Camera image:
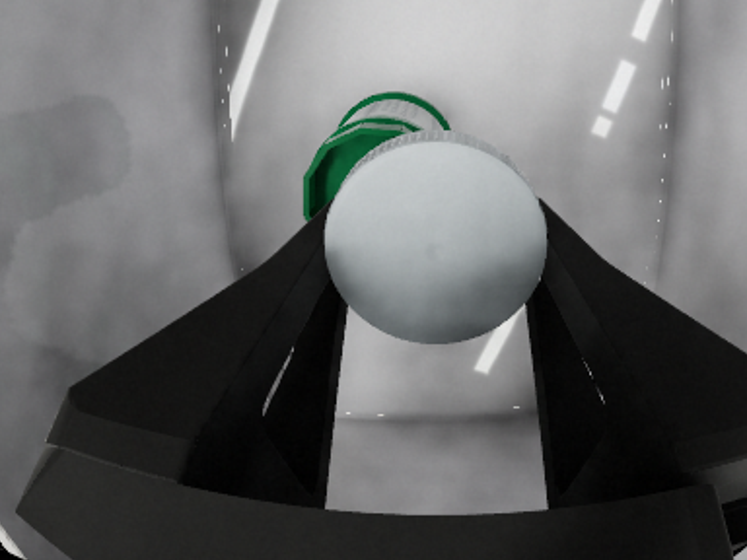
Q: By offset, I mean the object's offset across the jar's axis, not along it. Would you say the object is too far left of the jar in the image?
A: No
